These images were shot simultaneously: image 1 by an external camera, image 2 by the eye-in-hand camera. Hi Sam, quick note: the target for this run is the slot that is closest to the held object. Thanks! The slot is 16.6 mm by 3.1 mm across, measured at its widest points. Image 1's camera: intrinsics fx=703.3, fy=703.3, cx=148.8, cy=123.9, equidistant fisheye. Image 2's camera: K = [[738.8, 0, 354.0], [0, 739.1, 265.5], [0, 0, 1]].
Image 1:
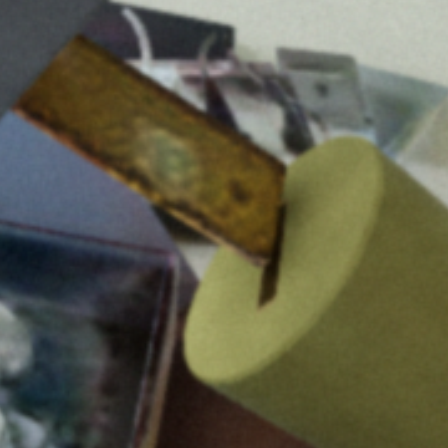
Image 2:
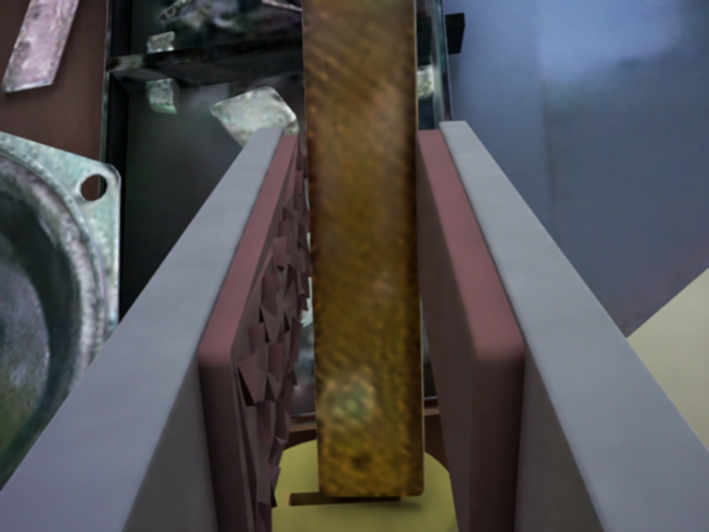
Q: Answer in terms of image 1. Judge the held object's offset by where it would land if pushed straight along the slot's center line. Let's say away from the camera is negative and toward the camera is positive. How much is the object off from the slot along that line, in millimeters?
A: -2.2 mm
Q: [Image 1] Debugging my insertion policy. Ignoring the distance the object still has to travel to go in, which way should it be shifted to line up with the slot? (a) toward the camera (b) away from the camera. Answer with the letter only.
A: a
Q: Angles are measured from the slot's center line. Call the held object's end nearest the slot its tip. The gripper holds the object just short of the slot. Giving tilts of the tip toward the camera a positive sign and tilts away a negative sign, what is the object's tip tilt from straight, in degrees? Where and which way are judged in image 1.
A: +5°
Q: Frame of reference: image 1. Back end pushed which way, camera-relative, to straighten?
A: Toward the camera.
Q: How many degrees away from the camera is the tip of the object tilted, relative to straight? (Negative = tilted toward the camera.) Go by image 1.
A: -5°
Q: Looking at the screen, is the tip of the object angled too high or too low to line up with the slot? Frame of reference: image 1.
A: Too high
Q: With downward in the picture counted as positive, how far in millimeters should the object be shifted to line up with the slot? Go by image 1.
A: +3.6 mm
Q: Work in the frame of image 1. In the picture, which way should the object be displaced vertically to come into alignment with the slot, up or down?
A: Down
